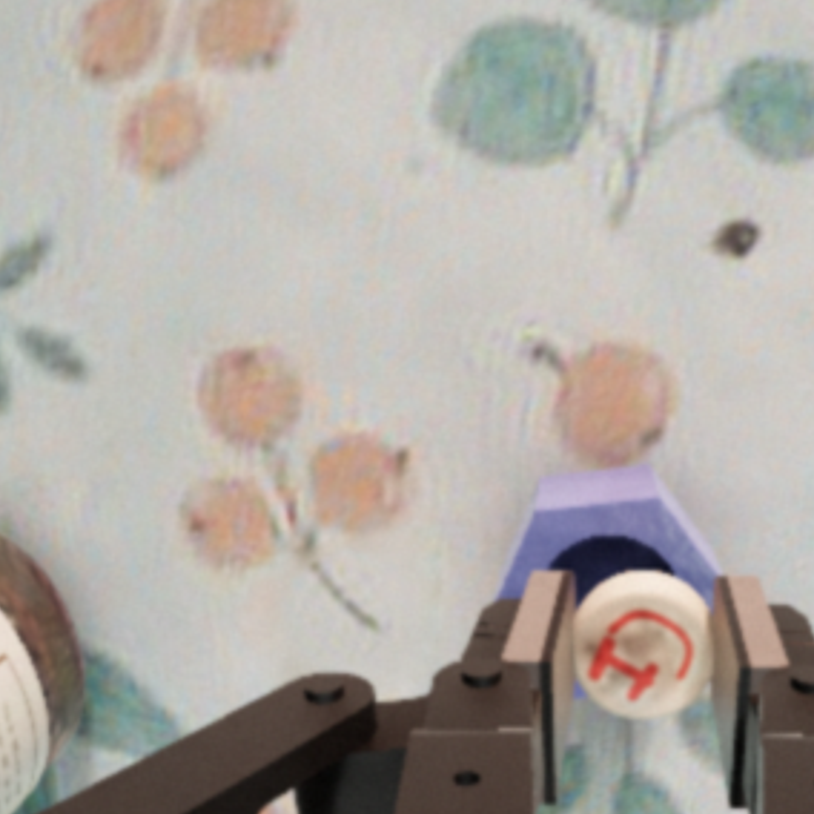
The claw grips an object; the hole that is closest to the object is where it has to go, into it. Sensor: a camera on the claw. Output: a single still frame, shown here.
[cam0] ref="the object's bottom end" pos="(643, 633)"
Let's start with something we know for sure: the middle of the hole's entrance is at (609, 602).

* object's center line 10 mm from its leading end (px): (643, 658)
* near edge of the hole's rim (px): (600, 535)
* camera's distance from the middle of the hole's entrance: 17.2 cm
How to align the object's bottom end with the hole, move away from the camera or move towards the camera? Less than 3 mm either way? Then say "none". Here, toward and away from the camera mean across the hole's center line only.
none
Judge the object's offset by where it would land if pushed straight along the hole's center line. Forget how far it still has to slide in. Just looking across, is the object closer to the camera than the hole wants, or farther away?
farther away
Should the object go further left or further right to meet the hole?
left
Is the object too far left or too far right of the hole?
right
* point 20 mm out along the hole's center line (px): (613, 648)
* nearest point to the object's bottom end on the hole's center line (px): (611, 630)
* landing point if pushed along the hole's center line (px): (639, 605)
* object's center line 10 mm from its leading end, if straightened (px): (648, 658)
